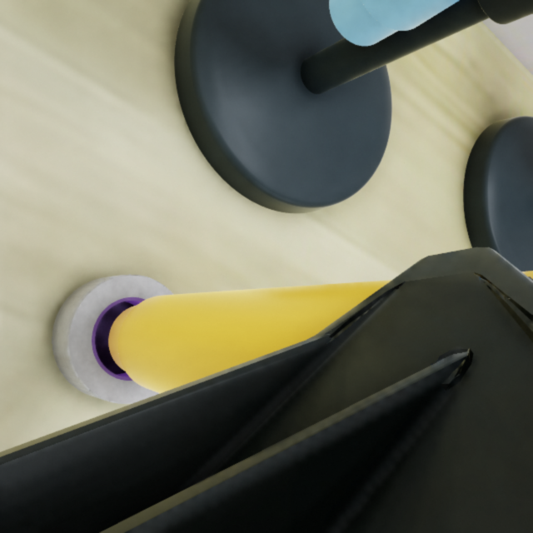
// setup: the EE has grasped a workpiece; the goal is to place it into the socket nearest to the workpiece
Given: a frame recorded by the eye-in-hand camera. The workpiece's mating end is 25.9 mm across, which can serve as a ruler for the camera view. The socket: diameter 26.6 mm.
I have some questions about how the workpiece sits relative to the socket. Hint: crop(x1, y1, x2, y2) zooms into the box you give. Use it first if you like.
crop(40, 130, 360, 450)
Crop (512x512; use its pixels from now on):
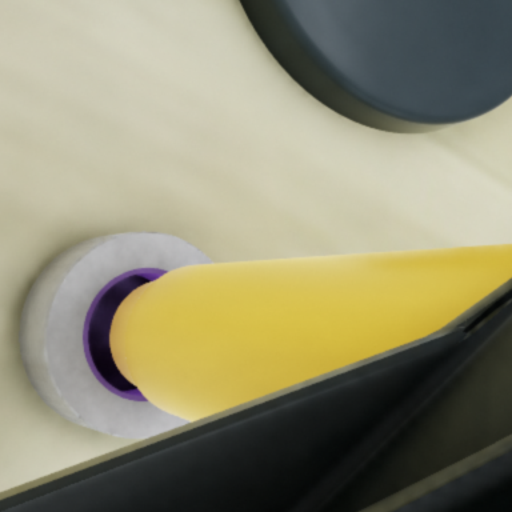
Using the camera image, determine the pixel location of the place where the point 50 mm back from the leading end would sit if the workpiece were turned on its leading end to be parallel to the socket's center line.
(282, 345)
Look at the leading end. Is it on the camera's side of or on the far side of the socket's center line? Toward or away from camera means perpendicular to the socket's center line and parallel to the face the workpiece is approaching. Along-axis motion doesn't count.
far side
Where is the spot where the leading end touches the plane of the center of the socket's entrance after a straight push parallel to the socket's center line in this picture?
(157, 335)
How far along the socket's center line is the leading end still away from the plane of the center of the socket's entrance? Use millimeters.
3.5 mm
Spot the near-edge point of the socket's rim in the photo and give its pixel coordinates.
(88, 329)
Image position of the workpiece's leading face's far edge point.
(215, 340)
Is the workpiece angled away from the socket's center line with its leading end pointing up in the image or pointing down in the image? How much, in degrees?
up, 1 deg
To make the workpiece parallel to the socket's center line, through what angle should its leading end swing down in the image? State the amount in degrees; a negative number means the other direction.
1
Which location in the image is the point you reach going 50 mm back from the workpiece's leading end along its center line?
(269, 350)
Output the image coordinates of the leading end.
(163, 335)
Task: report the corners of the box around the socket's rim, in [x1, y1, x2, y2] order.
[88, 273, 203, 395]
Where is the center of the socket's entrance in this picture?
(147, 334)
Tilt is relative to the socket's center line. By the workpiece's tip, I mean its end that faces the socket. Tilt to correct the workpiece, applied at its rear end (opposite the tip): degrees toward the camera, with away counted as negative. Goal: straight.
-3°
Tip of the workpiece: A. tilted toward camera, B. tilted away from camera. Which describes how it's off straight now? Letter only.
B
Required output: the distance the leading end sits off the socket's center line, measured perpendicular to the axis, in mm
2.2 mm
